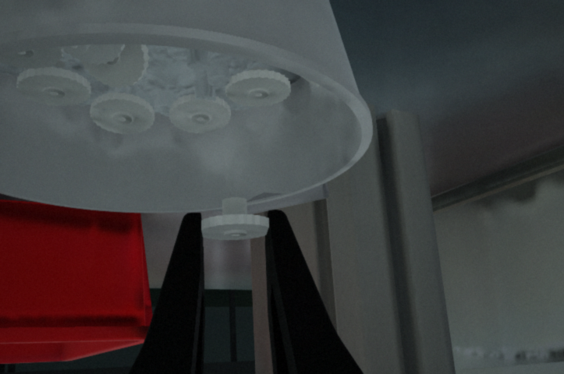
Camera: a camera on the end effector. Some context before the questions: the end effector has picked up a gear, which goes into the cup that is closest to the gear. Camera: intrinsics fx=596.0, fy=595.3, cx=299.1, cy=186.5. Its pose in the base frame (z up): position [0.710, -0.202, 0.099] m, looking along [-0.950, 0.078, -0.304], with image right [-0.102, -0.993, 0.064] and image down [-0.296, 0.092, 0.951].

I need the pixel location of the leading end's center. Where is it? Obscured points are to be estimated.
[234, 200]
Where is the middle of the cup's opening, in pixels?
[154, 154]
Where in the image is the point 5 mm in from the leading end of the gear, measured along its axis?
[235, 223]
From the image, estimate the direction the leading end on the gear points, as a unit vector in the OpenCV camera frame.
[-0.06, -0.96, 0.28]
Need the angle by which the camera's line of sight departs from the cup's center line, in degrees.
69°
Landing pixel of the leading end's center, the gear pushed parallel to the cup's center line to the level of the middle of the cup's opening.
[233, 156]
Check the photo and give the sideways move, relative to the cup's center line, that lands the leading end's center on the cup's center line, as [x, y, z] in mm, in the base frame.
[5.4, 15.9, 0.0]
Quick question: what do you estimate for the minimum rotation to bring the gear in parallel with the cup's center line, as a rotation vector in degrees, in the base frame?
[0, 1, 0]
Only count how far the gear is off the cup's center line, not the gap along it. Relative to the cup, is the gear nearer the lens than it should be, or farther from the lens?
Farther
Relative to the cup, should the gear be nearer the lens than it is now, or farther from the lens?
Nearer
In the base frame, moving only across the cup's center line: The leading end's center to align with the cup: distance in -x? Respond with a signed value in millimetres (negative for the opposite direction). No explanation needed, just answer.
-5.4
